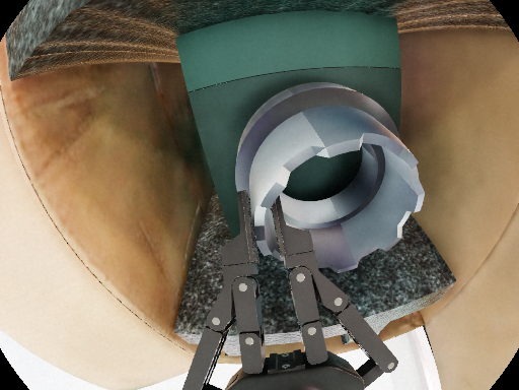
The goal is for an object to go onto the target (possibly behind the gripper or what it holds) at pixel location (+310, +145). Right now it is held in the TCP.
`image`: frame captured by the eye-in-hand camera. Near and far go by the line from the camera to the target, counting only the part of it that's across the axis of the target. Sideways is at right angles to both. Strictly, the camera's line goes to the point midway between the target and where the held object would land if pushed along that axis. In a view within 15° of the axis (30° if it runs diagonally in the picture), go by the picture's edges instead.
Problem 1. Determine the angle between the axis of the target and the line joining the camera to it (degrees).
24°
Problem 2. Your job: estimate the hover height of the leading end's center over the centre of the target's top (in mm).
16.8 mm
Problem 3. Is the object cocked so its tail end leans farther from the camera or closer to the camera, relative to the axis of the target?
farther
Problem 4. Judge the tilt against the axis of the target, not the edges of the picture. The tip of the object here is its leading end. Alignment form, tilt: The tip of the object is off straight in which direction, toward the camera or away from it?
The tip is off straight by 4° toward the camera.
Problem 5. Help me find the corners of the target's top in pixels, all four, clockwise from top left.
(173, 34), (396, 16), (382, 226), (236, 249)
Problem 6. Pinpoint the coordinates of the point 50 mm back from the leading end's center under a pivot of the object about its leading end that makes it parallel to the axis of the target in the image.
(339, 202)
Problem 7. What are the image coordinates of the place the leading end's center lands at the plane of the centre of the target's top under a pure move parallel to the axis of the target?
(312, 154)
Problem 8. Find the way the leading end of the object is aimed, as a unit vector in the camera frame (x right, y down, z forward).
[-0.03, -0.61, 0.79]
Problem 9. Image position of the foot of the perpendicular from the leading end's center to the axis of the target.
(315, 153)
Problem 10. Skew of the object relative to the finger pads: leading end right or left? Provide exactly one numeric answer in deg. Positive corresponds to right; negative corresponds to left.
3
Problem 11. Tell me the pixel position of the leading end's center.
(318, 163)
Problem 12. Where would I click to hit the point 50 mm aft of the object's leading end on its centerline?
(339, 207)
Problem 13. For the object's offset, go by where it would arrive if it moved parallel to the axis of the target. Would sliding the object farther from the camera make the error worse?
Yes
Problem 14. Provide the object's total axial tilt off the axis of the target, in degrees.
5°
